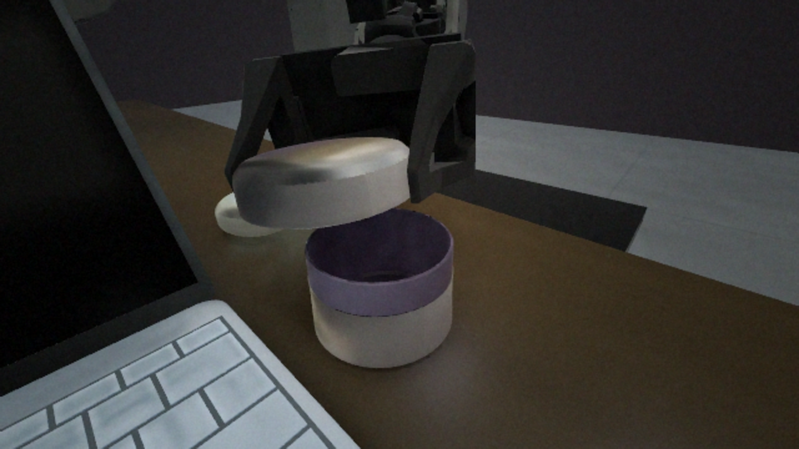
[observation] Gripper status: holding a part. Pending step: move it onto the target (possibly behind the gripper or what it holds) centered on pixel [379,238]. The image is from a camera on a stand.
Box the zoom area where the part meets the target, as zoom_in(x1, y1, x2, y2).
zoom_in(160, 0, 590, 430)
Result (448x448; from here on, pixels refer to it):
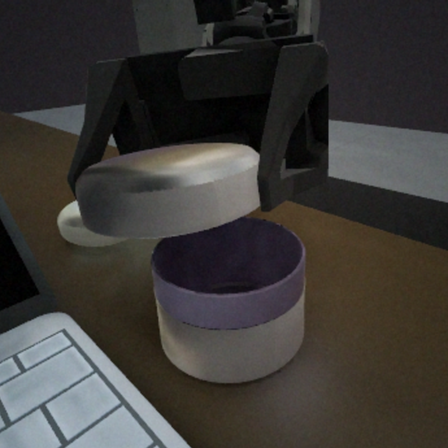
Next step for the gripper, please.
Tilt the part's top 4° right and 5° towards the camera, pivoting on its lower end. Shift the part 18.2 mm right and 5.8 mm towards the camera. Then slide it straight on.
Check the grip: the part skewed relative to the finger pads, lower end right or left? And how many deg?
0°
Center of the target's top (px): (228, 248)
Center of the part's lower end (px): (179, 203)
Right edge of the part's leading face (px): (266, 191)
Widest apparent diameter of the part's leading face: 186 px
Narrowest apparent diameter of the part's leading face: 57 px
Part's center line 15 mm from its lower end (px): (172, 166)
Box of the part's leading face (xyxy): [84, 179, 268, 242]
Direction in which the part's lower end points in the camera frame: [0.09, 0.91, 0.40]
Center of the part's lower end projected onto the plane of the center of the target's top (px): (184, 245)
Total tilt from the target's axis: 6°
